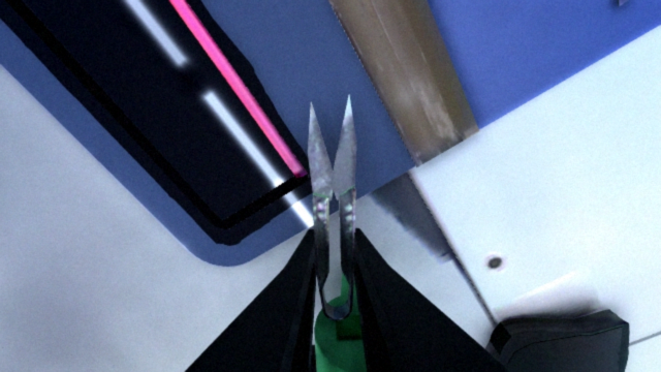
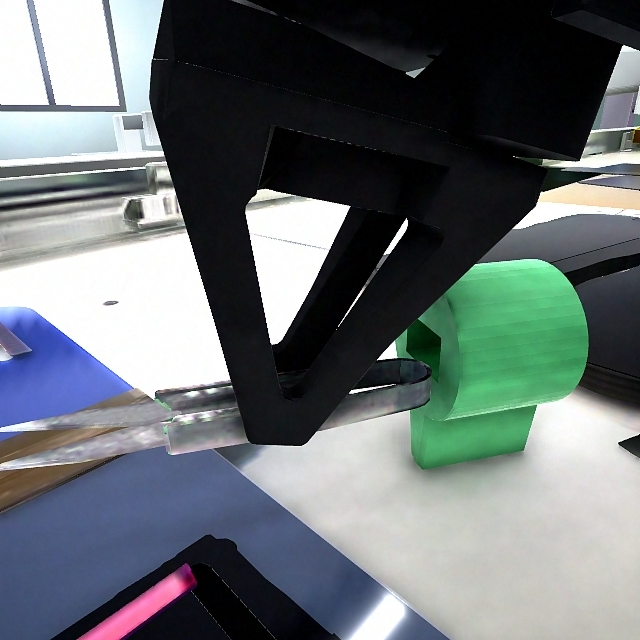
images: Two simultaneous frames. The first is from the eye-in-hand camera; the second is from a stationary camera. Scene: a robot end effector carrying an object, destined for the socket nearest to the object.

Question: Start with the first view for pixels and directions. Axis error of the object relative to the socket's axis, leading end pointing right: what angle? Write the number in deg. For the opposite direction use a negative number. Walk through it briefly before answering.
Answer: Leading end at (337, 314)
50 mm back along its center line: (335, 234)
If it were straight, that would be at (336, 234)
The difference has a component of 0.6 px left
At about 2.14 px/mm, that's 0.6 / 2.14 = 0.3 mm
Its tail end leans asin(0.3 / 50) = 0° that way
So: 0

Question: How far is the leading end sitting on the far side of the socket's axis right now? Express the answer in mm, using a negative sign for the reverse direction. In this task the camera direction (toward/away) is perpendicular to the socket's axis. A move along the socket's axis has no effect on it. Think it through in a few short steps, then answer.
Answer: The first view: leading end at (337, 314), socket at (357, 326)
The second view: leading end at (428, 378), socket at (422, 345)
Let g be the gap along the axis, d the offset away from the first view's camera, and s the offset to the right in the first view
s ≈ -10.5 mm
In the first view it looks 4.5 mm out along the axis: 0.63 g + 0.78 d + 0.05 s = 4.5
In the second view it looks -0.4 mm out along the axis: 0.91 g + 0.22 d + 0.34 s = -0.4
Solving: g = 2.4 mm, d = 4.5 mm
So: 4.5

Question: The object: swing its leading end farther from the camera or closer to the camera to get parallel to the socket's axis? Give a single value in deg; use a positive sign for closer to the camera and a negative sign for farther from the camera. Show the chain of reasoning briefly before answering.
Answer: If it were straight, the object would be seen about 41° from end-on
It's seen about 41° from end-on
Its tail end leans 41 - 41 = 0°
So: 0

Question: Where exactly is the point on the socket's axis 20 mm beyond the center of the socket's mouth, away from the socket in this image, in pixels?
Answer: (357, 296)

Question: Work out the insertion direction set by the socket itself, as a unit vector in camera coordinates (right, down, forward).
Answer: [0.02, 0.94, 0.33]

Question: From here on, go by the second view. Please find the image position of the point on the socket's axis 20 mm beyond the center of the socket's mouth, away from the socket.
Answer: (358, 353)

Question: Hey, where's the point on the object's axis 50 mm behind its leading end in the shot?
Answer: (251, 405)

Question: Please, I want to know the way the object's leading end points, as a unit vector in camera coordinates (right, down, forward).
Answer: [0.97, -0.12, 0.21]

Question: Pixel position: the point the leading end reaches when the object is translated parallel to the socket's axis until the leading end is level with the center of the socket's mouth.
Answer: (436, 377)

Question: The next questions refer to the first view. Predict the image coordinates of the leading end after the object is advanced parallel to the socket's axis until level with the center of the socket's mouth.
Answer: (337, 318)
